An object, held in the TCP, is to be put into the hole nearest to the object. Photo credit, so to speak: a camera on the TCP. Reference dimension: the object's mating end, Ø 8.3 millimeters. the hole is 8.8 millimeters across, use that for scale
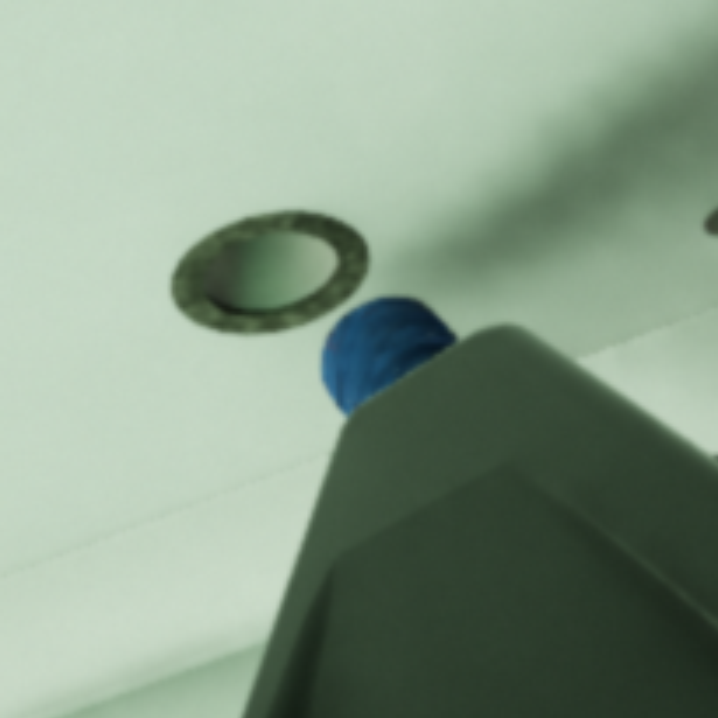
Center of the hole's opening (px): (271, 276)
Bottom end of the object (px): (382, 354)
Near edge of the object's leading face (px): (361, 297)
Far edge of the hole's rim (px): (282, 314)
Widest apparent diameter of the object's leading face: 133 px
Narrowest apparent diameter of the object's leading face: 117 px
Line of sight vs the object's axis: 28°
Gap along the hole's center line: 7.7 mm
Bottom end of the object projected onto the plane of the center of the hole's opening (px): (356, 257)
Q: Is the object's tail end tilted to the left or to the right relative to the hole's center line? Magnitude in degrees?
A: Right, 10°
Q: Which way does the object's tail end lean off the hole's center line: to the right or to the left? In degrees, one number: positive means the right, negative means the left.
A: 10
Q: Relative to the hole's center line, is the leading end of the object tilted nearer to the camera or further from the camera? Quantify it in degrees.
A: Further, 32°
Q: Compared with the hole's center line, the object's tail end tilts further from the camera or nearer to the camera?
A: Nearer
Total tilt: 34°
